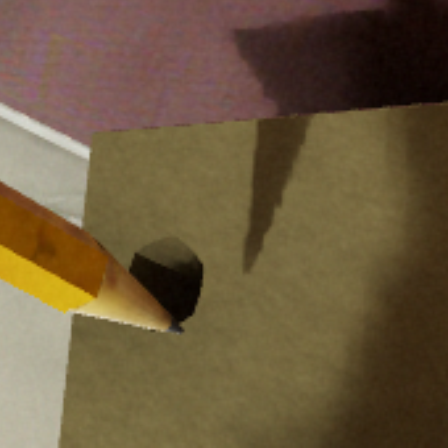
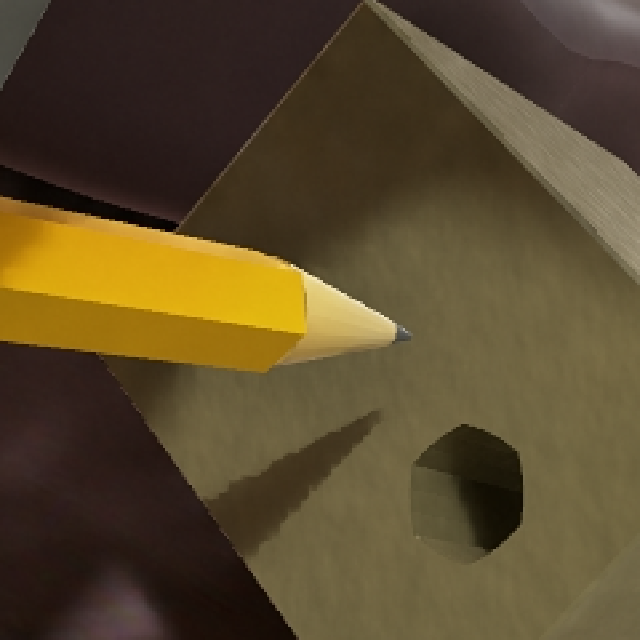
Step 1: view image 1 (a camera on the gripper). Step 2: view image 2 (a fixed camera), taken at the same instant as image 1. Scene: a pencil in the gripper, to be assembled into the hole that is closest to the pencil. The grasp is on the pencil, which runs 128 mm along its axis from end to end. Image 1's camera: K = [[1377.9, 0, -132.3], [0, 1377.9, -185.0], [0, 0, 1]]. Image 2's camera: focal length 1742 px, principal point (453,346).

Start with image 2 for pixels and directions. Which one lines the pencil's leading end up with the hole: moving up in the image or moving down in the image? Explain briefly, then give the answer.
Leading end at (408,336), hole at (465,494)
Gap along the axis ≈ 7.9 mm
Pushed straight in, it lands at (463,356)
Its miss has a component of 130.6 px up in the image
Scale that way ≈ 13.14 px/mm
Offset = 130.6 / 13.14 = 9.9 mm
So: Down

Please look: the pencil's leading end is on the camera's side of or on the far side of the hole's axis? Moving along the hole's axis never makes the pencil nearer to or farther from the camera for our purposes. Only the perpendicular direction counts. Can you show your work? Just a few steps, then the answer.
Image 2: leading end at (408,336), hole at (465,494)
Image 1: leading end at (181,331), hole at (163,282)
Let g be the gap along the axis, d the offset away from image 2's camera, and s the offset downward in image 2
s ≈ -9.9 mm
In image 2 it looks 6.7 mm out along the axis: 0.52 g + 0.85 d + 0.06 s = 6.7
In image 1 it looks -3.4 mm out along the axis: 0.6 g - 0.53 d + 0.61 s = -3.4
Solving: g = 7.8 mm, d = 3.8 mm
So: Far side

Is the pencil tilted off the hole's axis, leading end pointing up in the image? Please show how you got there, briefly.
Leading end at (408,336)
30 mm back along its center line: (122,288)
If it were straight, that would be at (133,235)
The difference has a component of 54.4 px down in the image
At about 17.02 px/mm, that's 54.4 / 17.02 = 3.2 mm
Its rear end leans asin(3.2 / 30) = 6° that way, so its leading end points up in the image
So: Yes

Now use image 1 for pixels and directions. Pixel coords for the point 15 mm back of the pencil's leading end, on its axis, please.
(89,279)

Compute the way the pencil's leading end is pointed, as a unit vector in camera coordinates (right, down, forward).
[0.71, 0.52, 0.48]

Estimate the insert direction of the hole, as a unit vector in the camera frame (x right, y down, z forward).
[0.69, 0.46, 0.56]

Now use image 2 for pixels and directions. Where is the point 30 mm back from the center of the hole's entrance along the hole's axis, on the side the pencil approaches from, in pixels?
(214,433)

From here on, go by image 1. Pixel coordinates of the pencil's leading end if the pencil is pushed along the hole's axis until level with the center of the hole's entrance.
(222,349)
